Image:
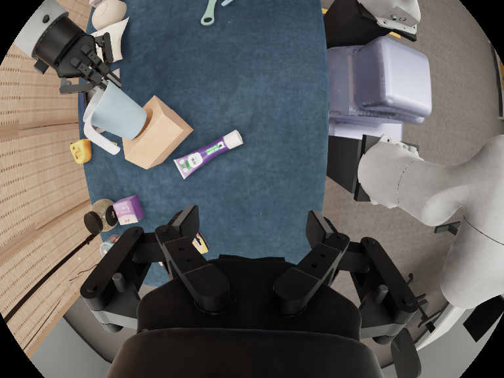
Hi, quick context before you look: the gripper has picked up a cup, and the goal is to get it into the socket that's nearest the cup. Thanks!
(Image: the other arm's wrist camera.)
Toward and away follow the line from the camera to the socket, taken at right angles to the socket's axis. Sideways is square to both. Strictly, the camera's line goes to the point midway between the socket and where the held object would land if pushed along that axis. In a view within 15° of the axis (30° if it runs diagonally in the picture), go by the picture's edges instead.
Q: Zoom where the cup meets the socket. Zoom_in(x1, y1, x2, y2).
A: zoom_in(70, 70, 170, 170)
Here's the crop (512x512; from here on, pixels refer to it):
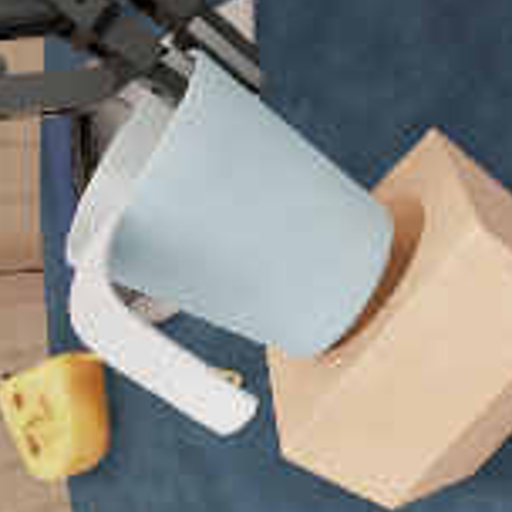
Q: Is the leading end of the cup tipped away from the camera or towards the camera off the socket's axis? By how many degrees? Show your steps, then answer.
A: If it were straight, the cup would be seen about 66° from end-on
It's seen about 65° from end-on
Its rear end leans 66 - 65 = 1° towards the camera, so its leading end points away from the camera
Final answer: Away, 1°
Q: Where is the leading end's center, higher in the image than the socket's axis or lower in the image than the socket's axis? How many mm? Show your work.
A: Leading end at (339, 282), socket at (362, 270)
Gap along the axis ≈ 8.3 mm
Pushed straight in, it lands at (354, 292)
Its miss has a component of 22.1 px down in the image
Scale that way ≈ 2.62 px/mm
Offset = 22.1 / 2.62 = 8.4 mm
Final answer: Lower, 8.4 mm
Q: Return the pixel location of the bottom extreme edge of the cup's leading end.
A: (295, 355)
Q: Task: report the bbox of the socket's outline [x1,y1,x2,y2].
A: [305, 194, 425, 352]
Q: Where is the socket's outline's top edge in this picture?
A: (414, 195)
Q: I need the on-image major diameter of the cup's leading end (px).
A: 172 px
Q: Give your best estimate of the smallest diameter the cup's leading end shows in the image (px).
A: 69 px
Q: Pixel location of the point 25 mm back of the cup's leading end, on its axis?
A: (290, 252)
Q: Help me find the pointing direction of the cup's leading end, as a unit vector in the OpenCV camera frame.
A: [0.36, 0.24, 0.90]
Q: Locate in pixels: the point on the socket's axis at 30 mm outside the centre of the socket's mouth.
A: (306, 232)
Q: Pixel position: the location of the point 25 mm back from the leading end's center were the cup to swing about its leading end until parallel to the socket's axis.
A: (291, 249)
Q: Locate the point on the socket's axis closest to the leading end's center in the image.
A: (347, 260)
